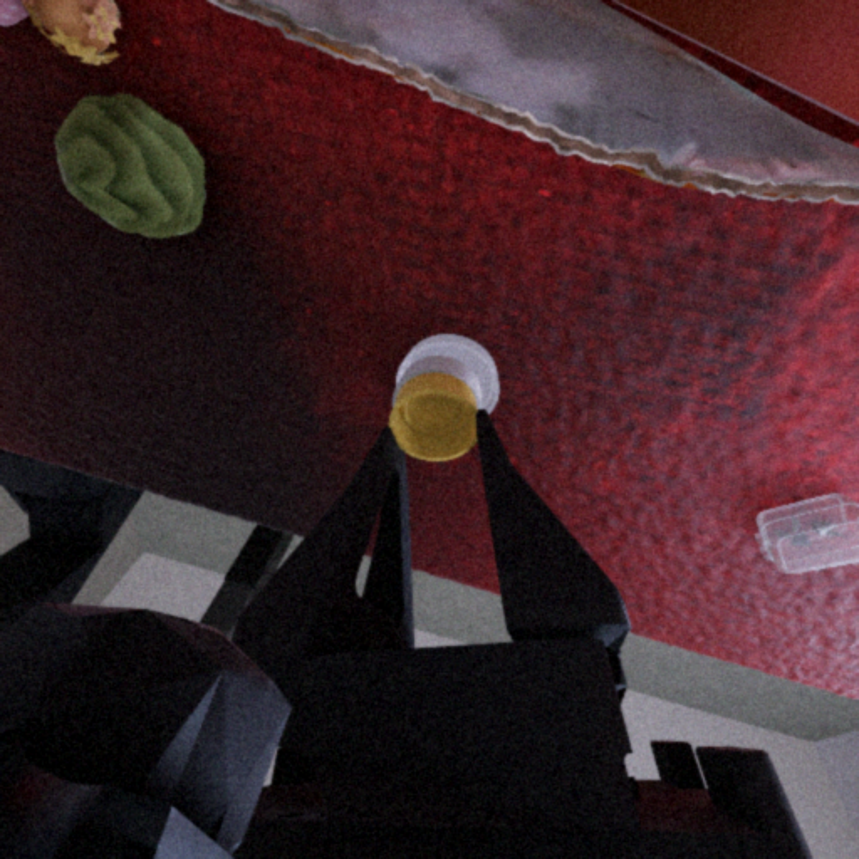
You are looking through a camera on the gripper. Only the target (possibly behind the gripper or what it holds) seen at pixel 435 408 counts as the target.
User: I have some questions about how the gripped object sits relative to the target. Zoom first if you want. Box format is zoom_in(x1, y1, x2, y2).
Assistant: zoom_in(340, 290, 540, 490)
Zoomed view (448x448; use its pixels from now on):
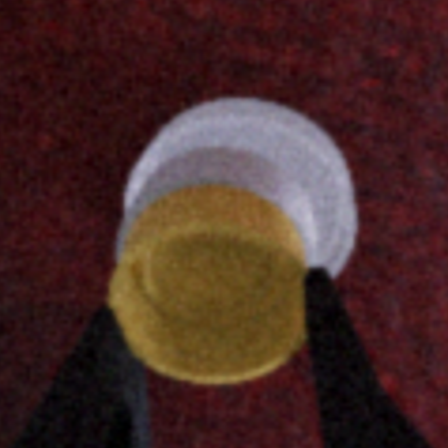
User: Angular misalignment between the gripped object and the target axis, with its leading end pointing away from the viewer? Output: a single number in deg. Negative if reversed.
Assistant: -0.2
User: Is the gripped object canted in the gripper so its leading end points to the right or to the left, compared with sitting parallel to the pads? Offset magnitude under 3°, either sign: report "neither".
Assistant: neither
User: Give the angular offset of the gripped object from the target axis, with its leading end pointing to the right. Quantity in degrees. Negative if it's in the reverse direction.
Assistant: -6.1
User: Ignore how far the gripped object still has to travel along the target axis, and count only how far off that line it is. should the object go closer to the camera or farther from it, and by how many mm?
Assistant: farther from the camera, 5.0 mm
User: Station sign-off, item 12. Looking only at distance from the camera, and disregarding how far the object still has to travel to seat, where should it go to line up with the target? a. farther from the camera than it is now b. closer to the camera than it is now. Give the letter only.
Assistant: a
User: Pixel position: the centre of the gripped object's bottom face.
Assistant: (214, 259)
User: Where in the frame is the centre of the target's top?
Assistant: (213, 266)
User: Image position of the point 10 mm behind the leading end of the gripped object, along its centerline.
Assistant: (212, 297)
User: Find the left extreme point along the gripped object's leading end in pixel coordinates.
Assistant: (124, 243)
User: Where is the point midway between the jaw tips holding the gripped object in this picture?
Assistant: (218, 310)
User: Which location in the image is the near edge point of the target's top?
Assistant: (234, 180)
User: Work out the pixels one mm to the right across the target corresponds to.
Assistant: 5.8
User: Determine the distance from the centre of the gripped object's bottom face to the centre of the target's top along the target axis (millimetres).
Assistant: 4.8 mm
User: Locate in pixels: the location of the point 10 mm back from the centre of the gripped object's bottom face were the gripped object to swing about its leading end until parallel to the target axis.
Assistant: (205, 295)
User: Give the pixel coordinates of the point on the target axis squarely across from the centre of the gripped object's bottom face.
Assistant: (209, 282)
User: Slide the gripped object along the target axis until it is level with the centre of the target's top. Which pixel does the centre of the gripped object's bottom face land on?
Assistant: (218, 243)
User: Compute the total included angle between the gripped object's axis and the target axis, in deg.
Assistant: 6.1°
